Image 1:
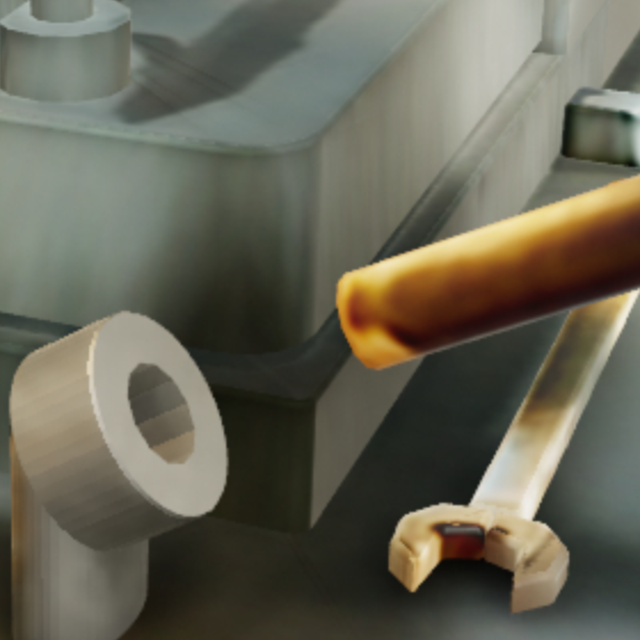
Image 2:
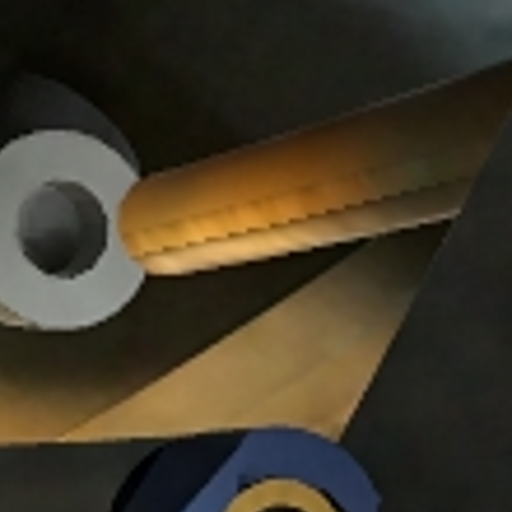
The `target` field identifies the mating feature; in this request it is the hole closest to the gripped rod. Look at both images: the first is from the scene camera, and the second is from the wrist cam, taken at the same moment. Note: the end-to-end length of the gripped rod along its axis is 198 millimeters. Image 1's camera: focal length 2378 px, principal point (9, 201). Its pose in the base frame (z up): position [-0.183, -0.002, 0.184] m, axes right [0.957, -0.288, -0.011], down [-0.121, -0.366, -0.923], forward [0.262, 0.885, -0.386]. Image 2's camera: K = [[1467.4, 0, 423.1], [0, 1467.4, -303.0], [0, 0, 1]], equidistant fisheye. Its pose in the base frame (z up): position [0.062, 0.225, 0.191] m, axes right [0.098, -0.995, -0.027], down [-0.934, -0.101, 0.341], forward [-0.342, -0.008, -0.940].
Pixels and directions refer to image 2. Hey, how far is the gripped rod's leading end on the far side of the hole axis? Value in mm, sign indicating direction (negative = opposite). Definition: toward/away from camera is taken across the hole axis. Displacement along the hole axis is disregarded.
-0.1
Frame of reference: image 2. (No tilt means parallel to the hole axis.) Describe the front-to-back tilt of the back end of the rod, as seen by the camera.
Leaning away from the camera
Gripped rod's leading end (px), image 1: (362, 321)
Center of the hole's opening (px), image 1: (161, 413)
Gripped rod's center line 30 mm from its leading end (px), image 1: (578, 251)
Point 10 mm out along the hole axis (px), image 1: (220, 387)
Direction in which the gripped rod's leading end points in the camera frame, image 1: [-0.80, 0.31, 0.51]
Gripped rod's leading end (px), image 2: (162, 225)
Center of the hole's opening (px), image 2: (63, 228)
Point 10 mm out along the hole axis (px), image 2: (90, 226)
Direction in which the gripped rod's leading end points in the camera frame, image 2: [-0.62, 0.41, 0.67]
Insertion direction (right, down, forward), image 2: [-0.59, 0.34, 0.74]
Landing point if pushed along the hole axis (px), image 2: (62, 232)
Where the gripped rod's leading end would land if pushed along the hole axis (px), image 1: (159, 411)
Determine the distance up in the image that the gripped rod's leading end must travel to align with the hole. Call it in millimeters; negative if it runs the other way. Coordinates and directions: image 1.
-0.4
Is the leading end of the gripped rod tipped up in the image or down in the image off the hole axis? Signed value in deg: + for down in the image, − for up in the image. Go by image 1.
-5
